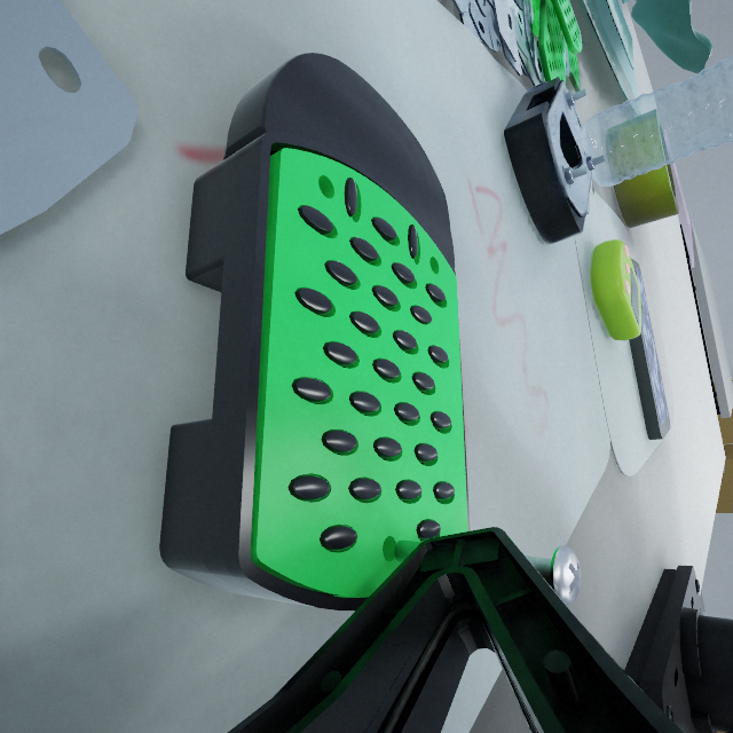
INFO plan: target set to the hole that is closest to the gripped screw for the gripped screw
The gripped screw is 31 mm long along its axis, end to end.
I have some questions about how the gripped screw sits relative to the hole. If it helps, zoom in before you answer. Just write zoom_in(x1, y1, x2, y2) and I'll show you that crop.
zoom_in(330, 510, 450, 630)
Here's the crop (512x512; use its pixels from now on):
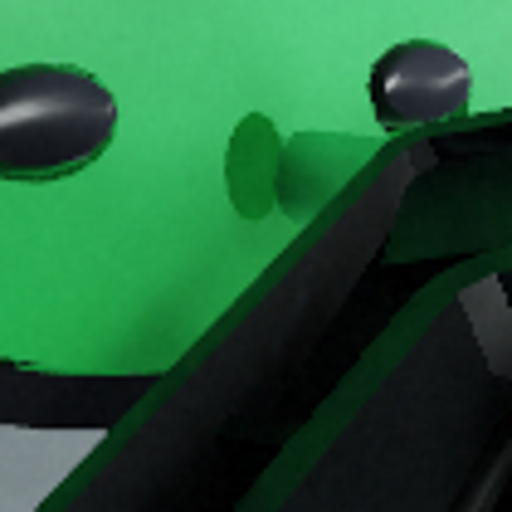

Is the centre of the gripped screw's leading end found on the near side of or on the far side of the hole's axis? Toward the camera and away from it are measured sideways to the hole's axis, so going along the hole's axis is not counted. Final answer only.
Far side

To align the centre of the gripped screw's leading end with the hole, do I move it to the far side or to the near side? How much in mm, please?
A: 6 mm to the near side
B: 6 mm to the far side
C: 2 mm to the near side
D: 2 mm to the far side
C

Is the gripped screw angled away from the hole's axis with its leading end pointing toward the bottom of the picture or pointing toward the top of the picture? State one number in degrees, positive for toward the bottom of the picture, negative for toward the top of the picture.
-3.3

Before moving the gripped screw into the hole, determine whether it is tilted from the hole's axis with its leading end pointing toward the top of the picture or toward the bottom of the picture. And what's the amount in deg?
Up, 3.3 degrees

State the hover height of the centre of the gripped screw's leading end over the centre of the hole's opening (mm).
1 mm

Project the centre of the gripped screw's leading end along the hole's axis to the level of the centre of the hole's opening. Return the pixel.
(283, 175)

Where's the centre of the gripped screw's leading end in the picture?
(303, 176)

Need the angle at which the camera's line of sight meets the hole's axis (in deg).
54.9 degrees

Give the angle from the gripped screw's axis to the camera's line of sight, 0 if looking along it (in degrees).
51.3 degrees

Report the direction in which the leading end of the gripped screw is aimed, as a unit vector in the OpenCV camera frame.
[-0.73, 0.13, 0.67]

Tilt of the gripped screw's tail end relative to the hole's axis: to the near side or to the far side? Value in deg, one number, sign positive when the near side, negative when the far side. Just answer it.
4.9

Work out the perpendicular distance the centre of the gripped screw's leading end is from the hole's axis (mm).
2 mm
